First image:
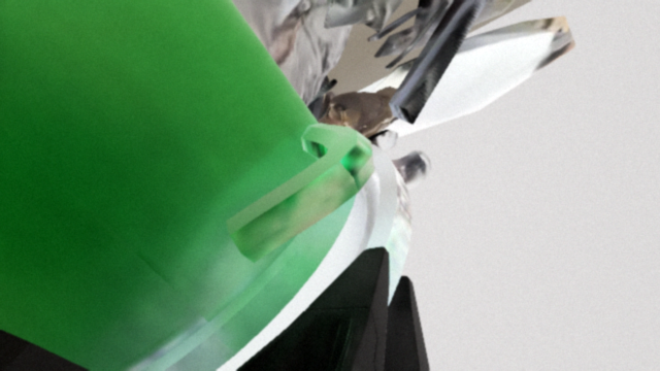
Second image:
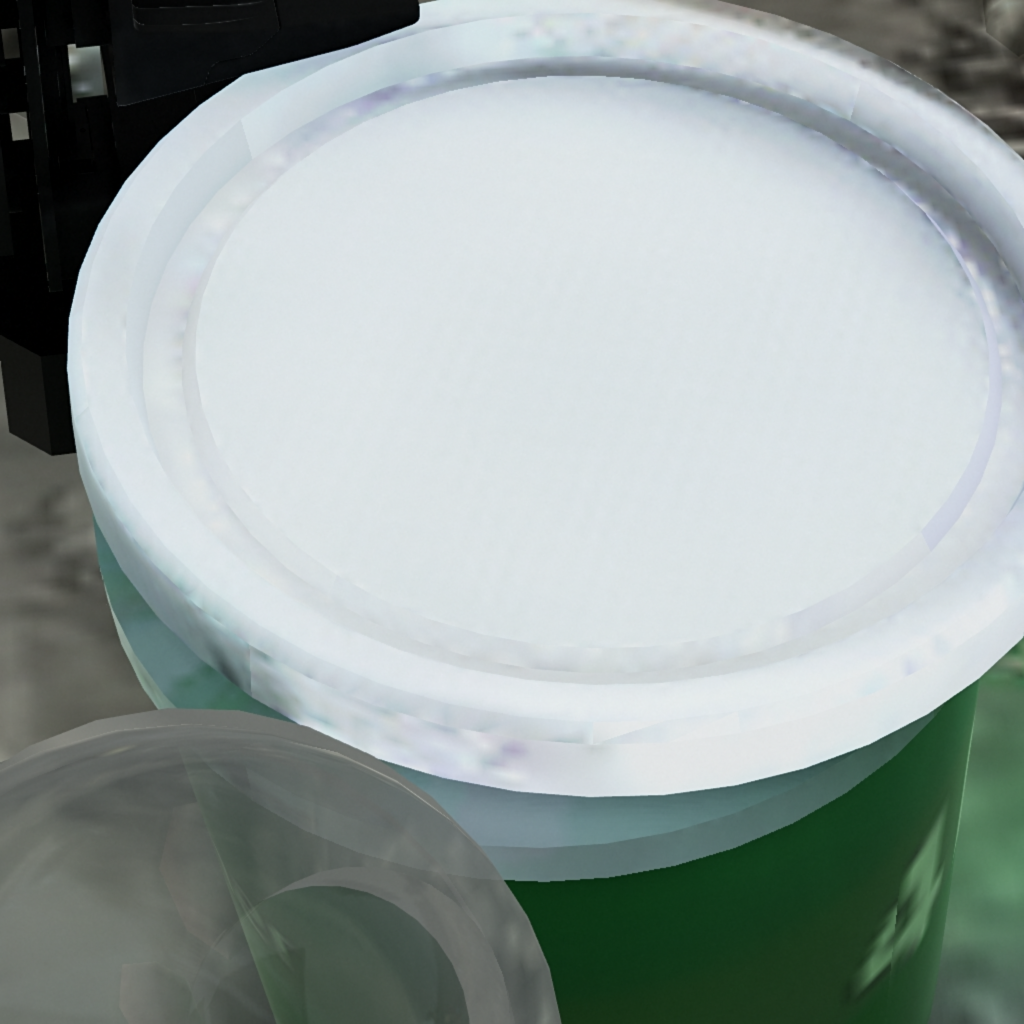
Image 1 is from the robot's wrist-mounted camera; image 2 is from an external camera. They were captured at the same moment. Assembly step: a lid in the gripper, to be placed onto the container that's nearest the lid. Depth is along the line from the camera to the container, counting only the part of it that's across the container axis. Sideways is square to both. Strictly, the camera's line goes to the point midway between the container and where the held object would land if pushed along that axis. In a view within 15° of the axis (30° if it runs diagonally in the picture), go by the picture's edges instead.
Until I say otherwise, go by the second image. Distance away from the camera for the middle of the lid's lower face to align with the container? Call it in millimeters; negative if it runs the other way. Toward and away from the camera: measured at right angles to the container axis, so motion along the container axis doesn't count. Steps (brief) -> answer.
The second image: leading end at (590, 385), container at (553, 459)
The first image: leading end at (250, 247), container at (222, 244)
Let g be the gap along the axis, d the offset away from the second image's camera, and s the offset to the right in the second image
s ≈ 9.1 mm
In the second image it looks 14.6 mm out along the axis: 0.64 g + 0.77 d - 0.01 s = 14.6
In the first image it looks 13.7 mm out along the axis: 0.95 g + 0.27 d - 0.19 s = 13.7
Solving: g = 14.2 mm, d = 7.3 mm
Answer: -7.3
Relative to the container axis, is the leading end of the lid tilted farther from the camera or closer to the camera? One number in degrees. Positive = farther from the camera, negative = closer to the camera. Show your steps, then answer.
Leading end at (590, 385)
10 mm back along its center line: (592, 352)
If it were straight, that would be at (587, 354)
The difference has a component of 1.6 px farther from the camera
At about 3.64 px/mm, that's 1.6 / 3.64 = 0.4 mm
Its tail end leans asin(0.4 / 10) = 2° that way, so its leading end points closer to the camera
Answer: -2
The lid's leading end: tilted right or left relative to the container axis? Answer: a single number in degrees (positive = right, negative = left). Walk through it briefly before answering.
Leading end at (590, 385)
10 mm back along its center line: (592, 352)
If it were straight, that would be at (587, 354)
The difference has a component of 4.6 px right
At about 4.83 px/mm, that's 4.6 / 4.83 = 1.0 mm
Its tail end leans asin(1.0 / 10) = 6° that way, so its leading end points left
Answer: -6
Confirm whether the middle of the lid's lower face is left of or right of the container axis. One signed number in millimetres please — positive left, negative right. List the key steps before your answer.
Leading end at (590, 385), container at (553, 459)
Gap along the axis ≈ 14.3 mm
Pushed straight on, it lands at (594, 429)
Its miss has a component of 43.2 px right
Scale that way ≈ 4.73 px/mm
Offset = 43.2 / 4.73 = 9.1 mm
Answer: -9.1
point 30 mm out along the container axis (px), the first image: (251, 275)
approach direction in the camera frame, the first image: [-0.51, -0.77, -0.38]
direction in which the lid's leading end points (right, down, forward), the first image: [-0.57, -0.70, -0.44]
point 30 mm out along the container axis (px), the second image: (544, 366)
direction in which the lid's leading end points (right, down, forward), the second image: [-0.02, 0.66, 0.75]
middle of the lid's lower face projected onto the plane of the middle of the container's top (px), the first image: (237, 232)
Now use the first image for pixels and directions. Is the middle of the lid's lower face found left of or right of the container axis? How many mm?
11.6 mm right
